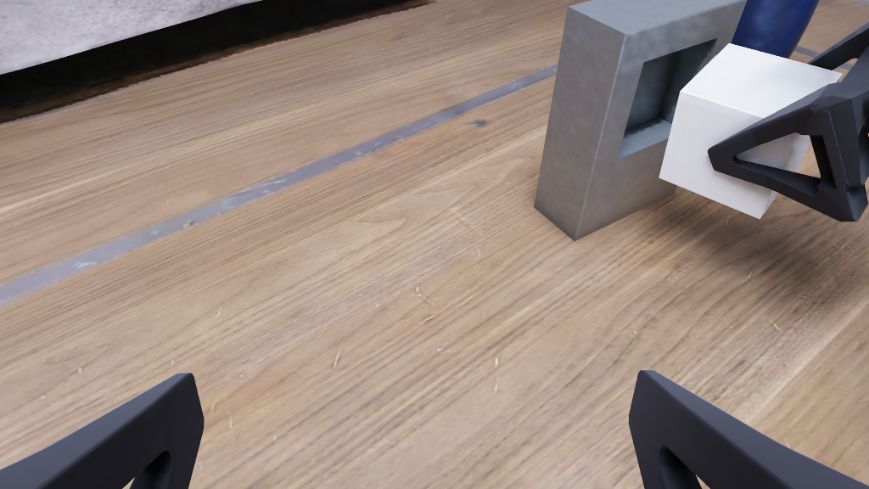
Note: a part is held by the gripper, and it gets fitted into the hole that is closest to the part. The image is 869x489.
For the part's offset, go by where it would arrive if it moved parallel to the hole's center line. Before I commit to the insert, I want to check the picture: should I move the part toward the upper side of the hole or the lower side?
Move it toward the lower side in the picture.
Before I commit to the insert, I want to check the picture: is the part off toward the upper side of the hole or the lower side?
It's off toward the upper side in the picture.
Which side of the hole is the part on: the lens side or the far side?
the lens side
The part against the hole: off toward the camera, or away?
toward the camera
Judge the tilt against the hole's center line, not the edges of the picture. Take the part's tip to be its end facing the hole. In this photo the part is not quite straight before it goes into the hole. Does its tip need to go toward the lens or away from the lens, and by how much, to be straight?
Away from the lens, 11.9°
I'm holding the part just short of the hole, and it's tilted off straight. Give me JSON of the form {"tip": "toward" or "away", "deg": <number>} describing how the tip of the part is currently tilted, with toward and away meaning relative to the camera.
{"tip": "toward", "deg": 11.9}
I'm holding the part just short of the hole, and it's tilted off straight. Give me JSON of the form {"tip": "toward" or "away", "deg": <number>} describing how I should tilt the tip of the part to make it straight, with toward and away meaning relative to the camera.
{"tip": "away", "deg": 11.9}
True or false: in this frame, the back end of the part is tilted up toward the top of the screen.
True
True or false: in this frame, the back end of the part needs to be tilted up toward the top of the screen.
False
